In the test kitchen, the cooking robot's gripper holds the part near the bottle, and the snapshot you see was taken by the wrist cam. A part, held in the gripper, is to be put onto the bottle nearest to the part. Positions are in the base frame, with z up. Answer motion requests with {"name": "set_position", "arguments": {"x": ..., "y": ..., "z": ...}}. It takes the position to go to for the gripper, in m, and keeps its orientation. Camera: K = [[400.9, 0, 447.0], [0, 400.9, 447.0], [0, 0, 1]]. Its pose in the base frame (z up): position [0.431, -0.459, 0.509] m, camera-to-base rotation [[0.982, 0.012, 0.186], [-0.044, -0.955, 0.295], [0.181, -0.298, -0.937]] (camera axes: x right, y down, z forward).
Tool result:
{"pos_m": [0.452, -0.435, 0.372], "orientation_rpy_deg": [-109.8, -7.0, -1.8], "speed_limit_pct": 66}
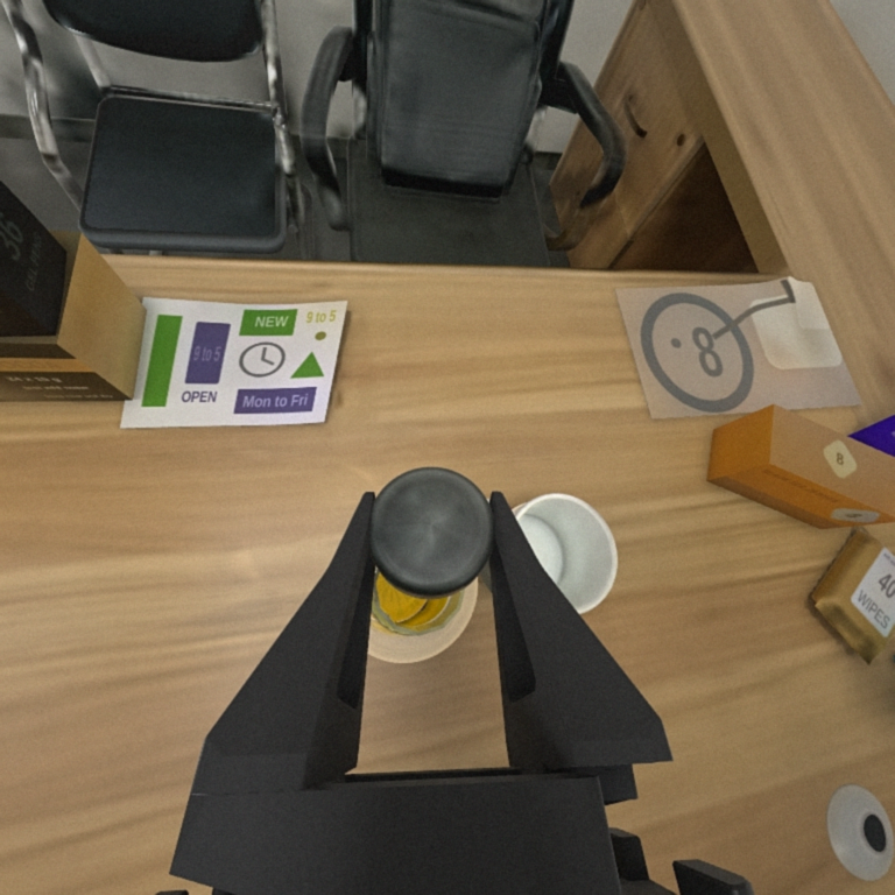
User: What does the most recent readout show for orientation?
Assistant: [-109.8, -7.0, -1.8]

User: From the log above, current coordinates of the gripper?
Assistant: [0.452, -0.435, 0.372]

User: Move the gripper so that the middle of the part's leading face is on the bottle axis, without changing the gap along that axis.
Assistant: {"name": "set_position", "arguments": {"x": 0.450, "y": -0.451, "z": 0.372}}
